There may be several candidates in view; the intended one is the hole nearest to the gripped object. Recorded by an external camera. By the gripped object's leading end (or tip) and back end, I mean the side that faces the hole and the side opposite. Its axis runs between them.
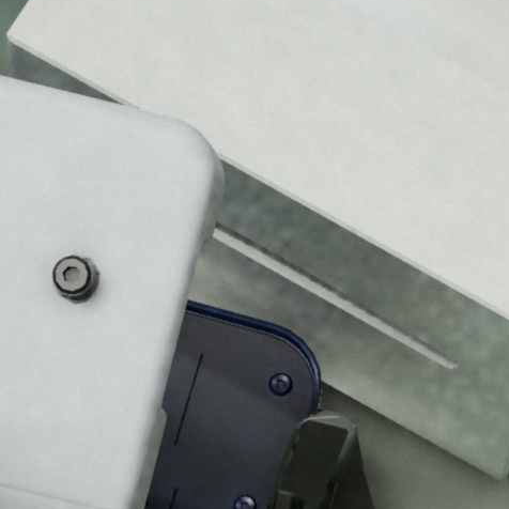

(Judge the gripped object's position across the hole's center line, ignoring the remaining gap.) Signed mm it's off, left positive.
16 mm

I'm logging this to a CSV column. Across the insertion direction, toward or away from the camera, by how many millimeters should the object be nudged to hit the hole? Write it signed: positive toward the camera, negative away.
26

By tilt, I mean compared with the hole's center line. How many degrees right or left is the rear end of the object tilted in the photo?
15° right.

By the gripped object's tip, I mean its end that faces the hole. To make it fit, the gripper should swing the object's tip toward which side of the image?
Right

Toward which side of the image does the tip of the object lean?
Left
